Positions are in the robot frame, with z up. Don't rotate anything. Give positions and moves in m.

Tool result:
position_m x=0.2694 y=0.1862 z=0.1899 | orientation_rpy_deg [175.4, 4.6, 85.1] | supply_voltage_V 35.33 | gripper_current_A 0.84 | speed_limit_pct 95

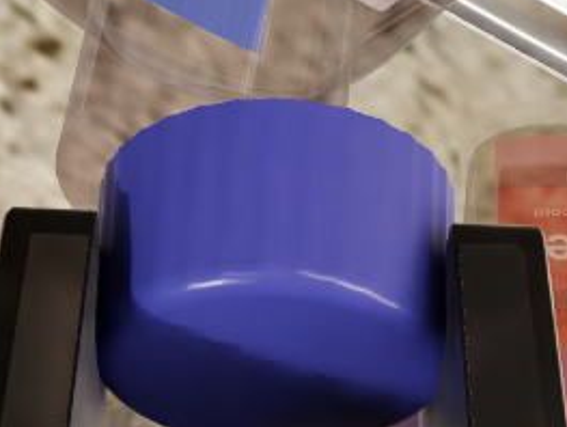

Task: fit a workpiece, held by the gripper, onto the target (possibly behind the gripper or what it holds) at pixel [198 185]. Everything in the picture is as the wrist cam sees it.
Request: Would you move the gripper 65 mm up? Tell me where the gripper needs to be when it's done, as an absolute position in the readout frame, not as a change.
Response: x=0.2694 y=0.1862 z=0.2549
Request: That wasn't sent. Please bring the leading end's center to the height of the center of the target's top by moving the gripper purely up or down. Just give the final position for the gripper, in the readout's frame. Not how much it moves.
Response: x=0.2694 y=0.1862 z=0.1868
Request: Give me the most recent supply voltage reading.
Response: 35.33 V
